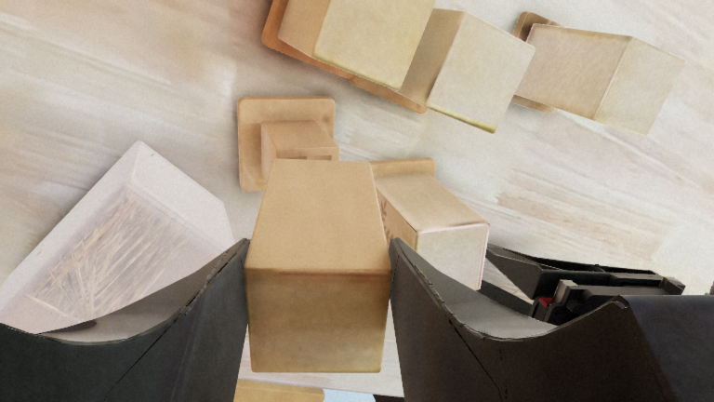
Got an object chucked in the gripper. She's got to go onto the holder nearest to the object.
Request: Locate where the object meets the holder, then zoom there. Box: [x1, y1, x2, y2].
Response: [210, 30, 530, 350]
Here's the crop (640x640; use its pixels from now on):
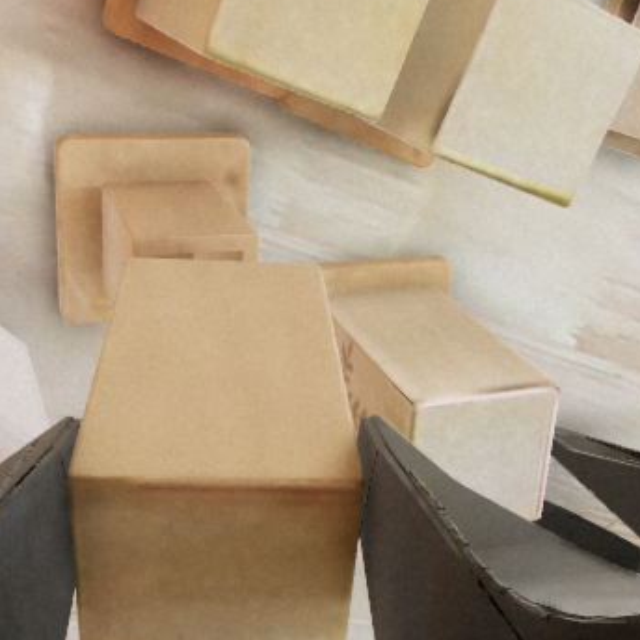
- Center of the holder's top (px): (196, 295)
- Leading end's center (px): (221, 347)
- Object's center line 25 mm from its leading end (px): (220, 406)
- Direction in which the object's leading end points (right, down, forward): [-0.06, -0.47, 0.88]
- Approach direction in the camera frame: [-0.32, -0.40, 0.86]
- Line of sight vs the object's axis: 28°
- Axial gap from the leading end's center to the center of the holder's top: 25.1 mm
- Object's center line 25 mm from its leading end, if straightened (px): (252, 397)
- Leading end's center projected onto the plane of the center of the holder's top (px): (196, 305)
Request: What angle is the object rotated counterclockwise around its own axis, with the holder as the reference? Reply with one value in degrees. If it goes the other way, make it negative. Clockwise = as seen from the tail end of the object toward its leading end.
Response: 1
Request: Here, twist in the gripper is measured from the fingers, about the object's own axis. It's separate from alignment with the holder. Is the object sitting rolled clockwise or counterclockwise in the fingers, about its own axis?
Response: Clockwise
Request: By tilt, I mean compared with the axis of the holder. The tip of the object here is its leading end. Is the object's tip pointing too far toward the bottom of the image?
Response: No
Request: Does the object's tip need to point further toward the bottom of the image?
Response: Yes
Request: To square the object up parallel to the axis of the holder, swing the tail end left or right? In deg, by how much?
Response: 15° right
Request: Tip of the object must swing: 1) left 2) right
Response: 1
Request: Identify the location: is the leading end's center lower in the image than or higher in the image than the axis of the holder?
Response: Lower
